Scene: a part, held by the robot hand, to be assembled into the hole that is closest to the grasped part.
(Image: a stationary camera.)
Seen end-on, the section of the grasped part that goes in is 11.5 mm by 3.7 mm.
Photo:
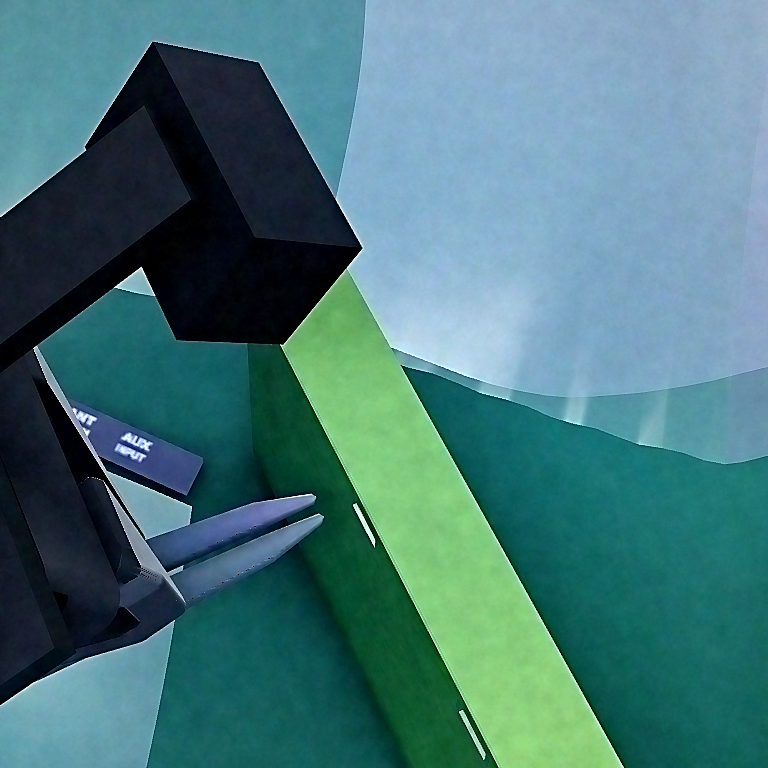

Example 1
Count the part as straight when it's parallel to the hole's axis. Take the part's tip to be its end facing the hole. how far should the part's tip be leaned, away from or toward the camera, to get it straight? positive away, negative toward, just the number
+3.4°

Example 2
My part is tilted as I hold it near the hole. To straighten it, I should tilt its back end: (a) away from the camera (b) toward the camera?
b

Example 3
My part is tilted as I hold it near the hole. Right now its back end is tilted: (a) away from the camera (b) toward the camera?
a

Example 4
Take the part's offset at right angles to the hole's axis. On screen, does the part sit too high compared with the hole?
Yes

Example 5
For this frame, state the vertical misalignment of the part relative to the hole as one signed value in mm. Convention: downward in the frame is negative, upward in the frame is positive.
+7.2 mm

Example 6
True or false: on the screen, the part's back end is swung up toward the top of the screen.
False
